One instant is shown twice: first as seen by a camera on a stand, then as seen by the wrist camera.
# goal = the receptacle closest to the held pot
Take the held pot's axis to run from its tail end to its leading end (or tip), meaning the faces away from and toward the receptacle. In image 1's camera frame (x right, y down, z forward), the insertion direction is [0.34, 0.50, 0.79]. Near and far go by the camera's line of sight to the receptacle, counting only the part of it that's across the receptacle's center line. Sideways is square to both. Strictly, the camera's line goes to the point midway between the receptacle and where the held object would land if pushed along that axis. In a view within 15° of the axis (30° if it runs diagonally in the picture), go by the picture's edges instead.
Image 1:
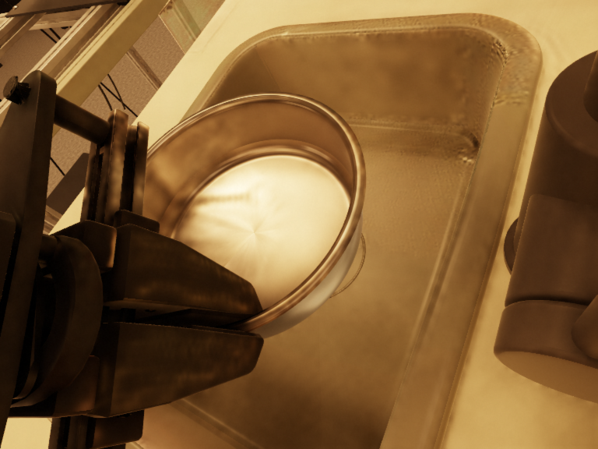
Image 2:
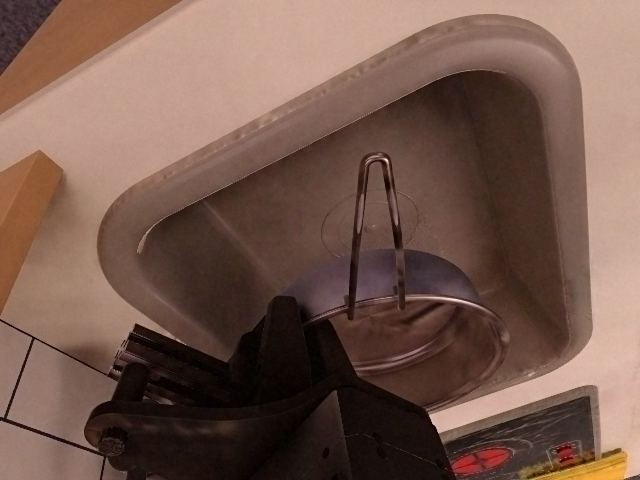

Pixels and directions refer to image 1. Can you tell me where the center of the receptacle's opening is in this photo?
[274, 191]
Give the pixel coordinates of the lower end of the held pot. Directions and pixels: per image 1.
[255, 233]
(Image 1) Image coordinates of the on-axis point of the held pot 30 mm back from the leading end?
[219, 192]
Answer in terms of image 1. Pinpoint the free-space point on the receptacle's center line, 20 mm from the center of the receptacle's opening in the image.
[255, 163]
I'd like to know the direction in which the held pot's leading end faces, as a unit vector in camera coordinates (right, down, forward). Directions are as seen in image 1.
[0.31, 0.49, 0.81]
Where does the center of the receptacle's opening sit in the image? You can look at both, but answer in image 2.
[398, 321]
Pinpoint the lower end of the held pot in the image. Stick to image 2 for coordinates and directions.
[369, 313]
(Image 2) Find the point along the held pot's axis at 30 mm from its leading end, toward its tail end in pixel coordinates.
[384, 377]
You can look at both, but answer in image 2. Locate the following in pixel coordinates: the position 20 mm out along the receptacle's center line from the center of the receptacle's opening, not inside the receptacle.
[410, 357]
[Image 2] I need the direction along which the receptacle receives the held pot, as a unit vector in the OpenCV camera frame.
[-0.15, -0.70, 0.70]
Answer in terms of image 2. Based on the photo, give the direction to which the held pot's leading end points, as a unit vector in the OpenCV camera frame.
[-0.11, -0.71, 0.70]
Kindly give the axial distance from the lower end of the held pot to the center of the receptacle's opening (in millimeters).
7.3 mm
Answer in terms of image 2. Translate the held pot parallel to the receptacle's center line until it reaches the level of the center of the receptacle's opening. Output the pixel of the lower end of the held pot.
[365, 300]
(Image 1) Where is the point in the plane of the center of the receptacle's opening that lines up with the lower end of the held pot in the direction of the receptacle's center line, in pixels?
[263, 242]
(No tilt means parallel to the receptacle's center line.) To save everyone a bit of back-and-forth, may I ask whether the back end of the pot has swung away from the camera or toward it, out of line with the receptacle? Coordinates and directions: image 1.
Toward
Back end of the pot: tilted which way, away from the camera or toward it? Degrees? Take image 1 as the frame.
Toward the camera, 2°
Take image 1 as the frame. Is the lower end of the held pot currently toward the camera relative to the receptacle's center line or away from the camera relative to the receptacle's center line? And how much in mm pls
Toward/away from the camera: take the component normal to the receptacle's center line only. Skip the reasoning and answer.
toward, 19.1 mm
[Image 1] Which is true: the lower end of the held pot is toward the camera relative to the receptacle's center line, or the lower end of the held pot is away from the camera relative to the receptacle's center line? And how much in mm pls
toward, 19.1 mm
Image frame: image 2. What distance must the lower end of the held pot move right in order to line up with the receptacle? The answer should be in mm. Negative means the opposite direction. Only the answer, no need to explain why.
11.6
